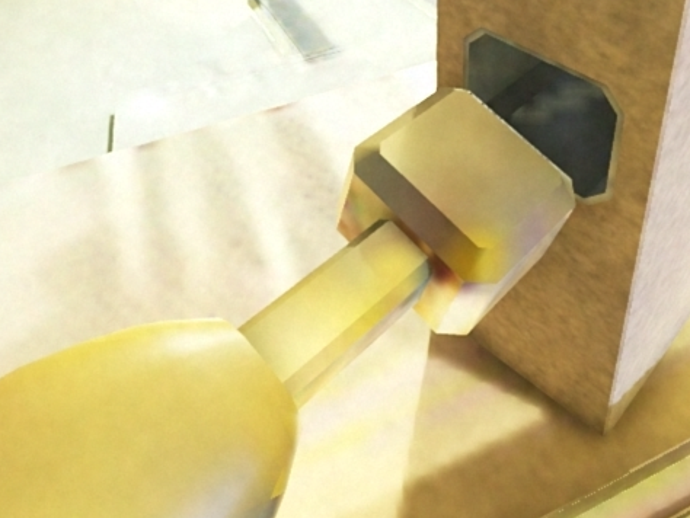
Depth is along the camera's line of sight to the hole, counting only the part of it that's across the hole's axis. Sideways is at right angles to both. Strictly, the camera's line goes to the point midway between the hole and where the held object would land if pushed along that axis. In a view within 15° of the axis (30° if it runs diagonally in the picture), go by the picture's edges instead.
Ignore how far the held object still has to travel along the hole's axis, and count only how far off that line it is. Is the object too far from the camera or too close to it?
Too far from the camera, by 4.3 mm.
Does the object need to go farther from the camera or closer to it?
Closer to the camera, by 4.3 mm.
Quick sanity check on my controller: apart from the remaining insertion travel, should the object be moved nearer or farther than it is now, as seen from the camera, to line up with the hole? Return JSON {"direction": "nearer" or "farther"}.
{"direction": "nearer"}
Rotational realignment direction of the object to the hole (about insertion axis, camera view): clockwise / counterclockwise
counterclockwise
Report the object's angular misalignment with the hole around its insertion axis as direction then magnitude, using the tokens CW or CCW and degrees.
CW 18
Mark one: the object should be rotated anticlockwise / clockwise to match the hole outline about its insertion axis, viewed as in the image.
anticlockwise
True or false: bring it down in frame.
False
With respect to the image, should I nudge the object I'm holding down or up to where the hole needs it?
up
